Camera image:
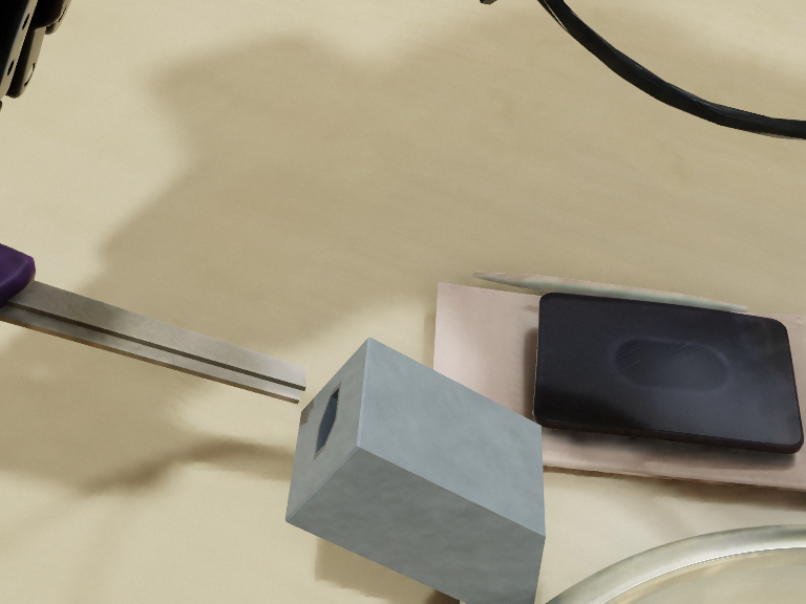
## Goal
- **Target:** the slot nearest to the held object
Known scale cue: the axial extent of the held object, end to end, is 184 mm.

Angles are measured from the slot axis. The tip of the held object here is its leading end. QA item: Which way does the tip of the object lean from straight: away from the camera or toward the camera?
The tip leans 12° toward the camera.

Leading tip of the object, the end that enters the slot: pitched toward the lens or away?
Toward the lens

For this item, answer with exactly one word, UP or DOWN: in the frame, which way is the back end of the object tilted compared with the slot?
DOWN

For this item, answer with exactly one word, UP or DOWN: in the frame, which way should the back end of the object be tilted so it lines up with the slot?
UP

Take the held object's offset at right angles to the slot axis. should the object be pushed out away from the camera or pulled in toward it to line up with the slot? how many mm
pulled in toward the camera, 5 mm

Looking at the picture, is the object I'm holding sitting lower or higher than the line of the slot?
higher

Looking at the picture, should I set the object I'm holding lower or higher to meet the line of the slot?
lower

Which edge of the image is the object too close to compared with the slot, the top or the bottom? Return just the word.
top
